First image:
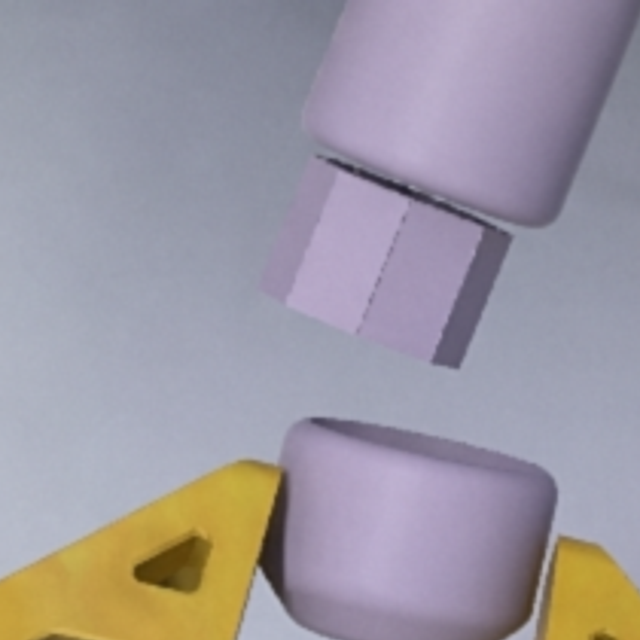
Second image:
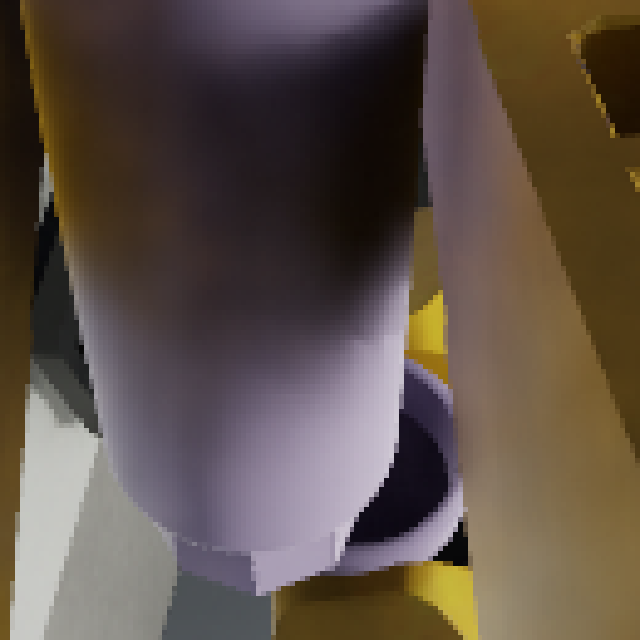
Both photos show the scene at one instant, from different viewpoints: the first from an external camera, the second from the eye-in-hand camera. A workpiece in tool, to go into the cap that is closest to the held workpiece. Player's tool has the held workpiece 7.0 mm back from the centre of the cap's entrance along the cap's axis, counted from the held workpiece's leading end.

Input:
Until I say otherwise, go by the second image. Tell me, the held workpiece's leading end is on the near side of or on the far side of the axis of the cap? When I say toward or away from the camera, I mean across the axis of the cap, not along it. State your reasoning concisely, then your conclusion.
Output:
The second image: leading end at (255, 506), cap at (352, 450)
The first image: leading end at (358, 329), cap at (425, 445)
Let g be the gap along the axis, d the offset away from the second image's camera, and s the offset to the right in the second image
s ≈ -7.9 mm
In the second image it looks -5.6 mm out along the axis: 0.29 g + 0.95 d + 0.08 s = -5.6
In the first image it looks 7.7 mm out along the axis: 1.0 g - 0.08 s = 7.7
Solving: g = 7.1 mm, d = -7.4 mm
So: Near side
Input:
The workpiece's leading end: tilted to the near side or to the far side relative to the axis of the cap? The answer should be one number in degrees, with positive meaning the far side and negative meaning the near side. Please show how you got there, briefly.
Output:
If it were straight, the workpiece would be seen about 15° from end-on
It's seen about 25° from end-on
Its tail end leans 25 - 15 = 10° to the far side, so its leading end points to the near side
So: -10
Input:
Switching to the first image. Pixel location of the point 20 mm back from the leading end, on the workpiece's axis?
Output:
(455, 90)
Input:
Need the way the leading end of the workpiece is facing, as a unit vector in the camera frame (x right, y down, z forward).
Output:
[-0.37, 0.92, 0.12]
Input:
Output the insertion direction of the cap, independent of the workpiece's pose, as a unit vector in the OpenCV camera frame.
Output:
[-0.21, 0.97, 0.12]
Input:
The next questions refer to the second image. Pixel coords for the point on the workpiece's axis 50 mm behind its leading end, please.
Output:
(235, 169)
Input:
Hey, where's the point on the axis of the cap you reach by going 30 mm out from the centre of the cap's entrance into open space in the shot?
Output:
(363, 336)
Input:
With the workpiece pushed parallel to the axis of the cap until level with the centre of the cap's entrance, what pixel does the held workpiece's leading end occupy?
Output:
(257, 526)
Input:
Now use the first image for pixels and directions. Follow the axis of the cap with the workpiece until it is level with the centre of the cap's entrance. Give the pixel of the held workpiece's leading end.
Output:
(338, 417)
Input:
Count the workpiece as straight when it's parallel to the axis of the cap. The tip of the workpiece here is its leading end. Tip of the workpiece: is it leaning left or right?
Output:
Left.
